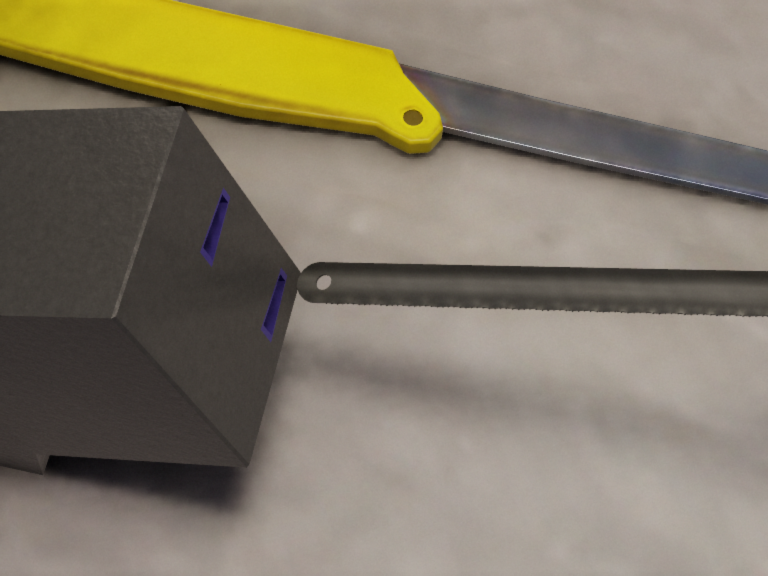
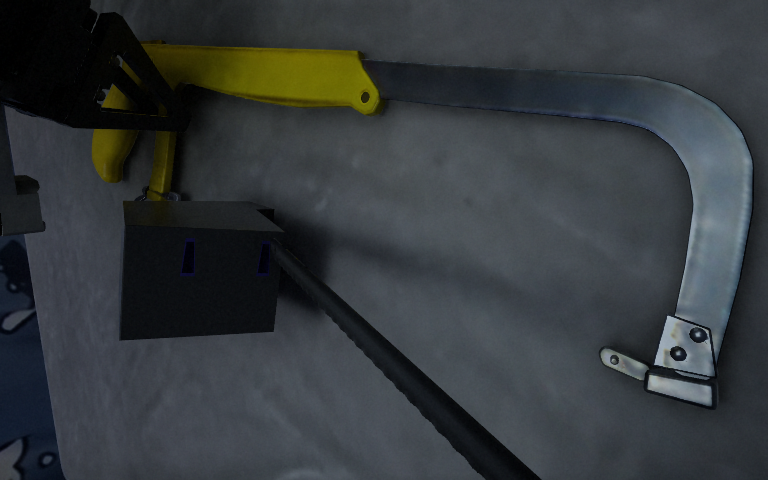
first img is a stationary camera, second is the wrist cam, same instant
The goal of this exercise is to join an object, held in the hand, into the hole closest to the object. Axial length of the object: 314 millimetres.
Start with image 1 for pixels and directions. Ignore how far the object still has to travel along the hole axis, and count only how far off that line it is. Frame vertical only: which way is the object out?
Toward the top
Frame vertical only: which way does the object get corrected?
Toward the bottom
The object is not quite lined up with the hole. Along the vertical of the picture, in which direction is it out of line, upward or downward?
Upward
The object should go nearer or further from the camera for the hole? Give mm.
Nearer, 4.8 mm.
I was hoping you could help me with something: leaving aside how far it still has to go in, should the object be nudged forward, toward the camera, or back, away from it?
forward
